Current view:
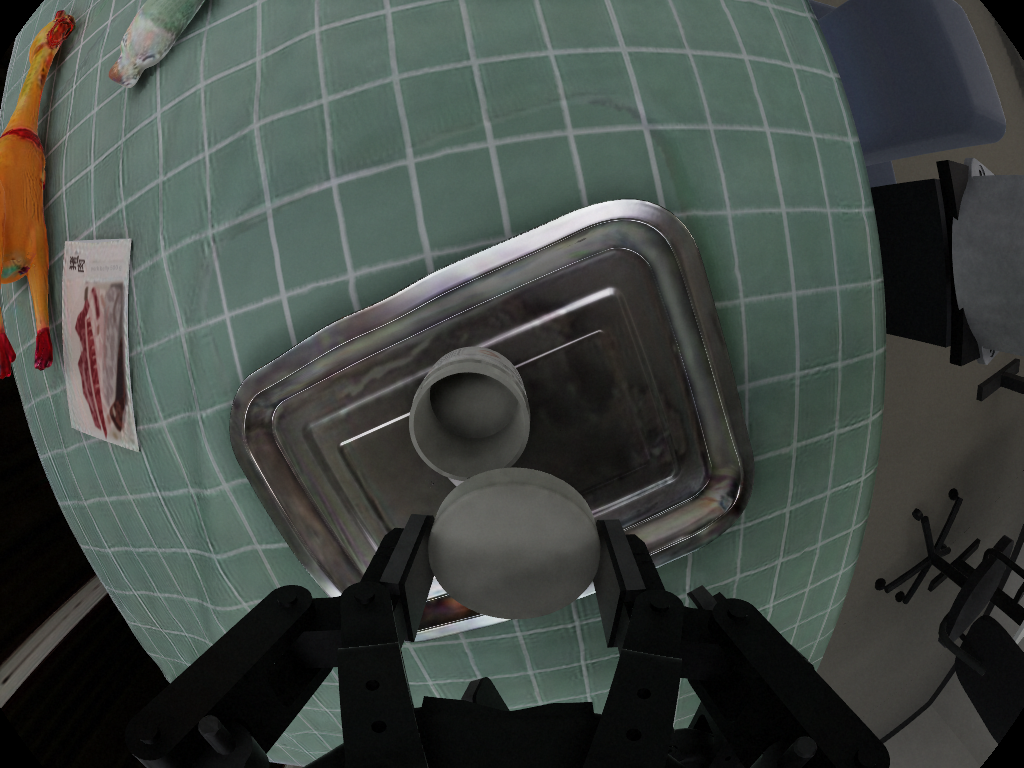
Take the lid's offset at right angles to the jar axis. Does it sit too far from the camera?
Yes.

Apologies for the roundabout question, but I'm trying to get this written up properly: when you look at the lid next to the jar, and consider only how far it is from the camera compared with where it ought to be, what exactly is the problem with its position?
It's too far from the camera

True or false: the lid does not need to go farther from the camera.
True

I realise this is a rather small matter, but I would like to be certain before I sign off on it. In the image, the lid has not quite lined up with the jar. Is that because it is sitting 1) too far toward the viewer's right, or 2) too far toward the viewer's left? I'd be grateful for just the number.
1

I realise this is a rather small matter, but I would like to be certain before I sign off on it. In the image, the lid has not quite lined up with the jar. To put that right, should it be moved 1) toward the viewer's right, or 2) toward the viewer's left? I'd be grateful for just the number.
2

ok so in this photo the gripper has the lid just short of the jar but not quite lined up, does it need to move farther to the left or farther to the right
farther to the left

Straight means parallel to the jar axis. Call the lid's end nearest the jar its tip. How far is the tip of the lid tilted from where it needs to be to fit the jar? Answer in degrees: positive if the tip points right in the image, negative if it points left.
+4°

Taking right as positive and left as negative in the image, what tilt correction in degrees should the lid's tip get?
-4°
